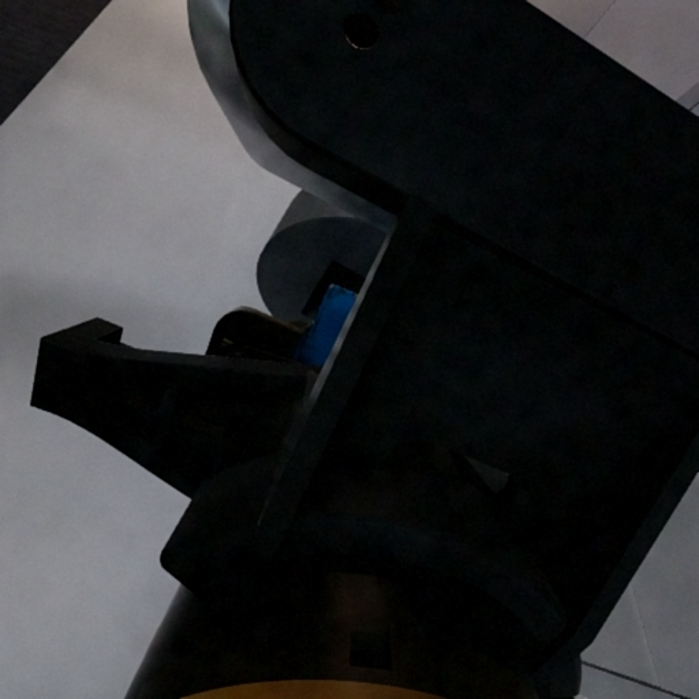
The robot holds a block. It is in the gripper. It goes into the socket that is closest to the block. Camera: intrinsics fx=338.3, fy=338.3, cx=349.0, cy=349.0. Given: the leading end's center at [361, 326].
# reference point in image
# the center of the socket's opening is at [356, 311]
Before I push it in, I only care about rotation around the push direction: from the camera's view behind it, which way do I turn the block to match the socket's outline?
Clockwise
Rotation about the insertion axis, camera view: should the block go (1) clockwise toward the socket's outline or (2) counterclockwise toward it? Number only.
1
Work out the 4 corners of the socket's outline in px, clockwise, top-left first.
[332, 259], [421, 308], [374, 350], [300, 313]
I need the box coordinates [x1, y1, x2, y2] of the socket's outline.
[300, 259, 421, 350]
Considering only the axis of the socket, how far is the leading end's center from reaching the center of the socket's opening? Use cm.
0.97 cm
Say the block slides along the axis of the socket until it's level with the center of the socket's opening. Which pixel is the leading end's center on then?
[365, 313]
